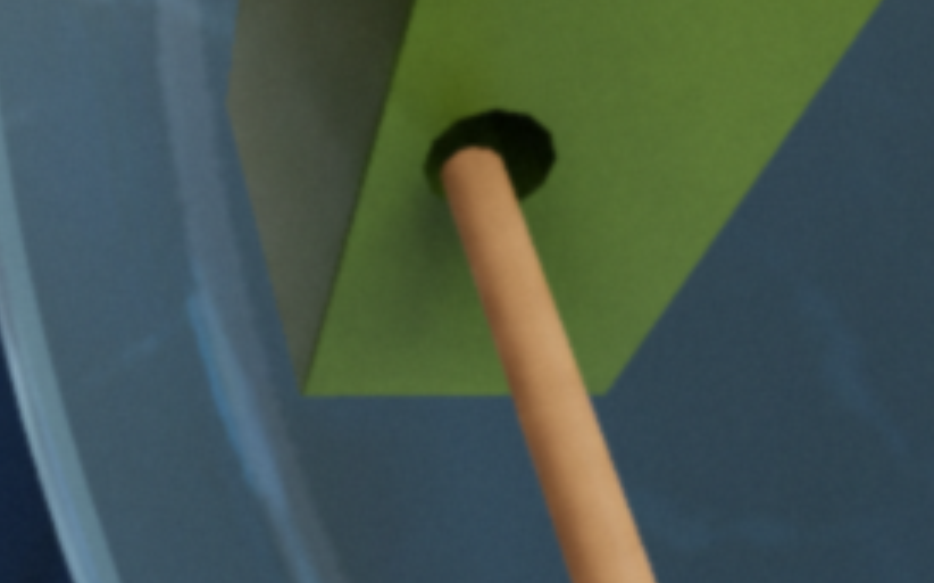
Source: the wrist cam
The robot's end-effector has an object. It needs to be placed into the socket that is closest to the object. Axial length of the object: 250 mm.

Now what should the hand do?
Shift the object 0.3 cm to the far side. Then guide it straight in.

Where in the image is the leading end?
(469, 164)

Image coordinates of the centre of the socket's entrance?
(491, 163)

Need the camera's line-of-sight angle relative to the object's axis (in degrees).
50.3 deg

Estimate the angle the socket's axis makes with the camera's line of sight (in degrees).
48.9 deg

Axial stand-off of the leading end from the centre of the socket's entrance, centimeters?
0.2 cm

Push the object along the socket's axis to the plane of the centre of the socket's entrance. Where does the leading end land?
(463, 145)
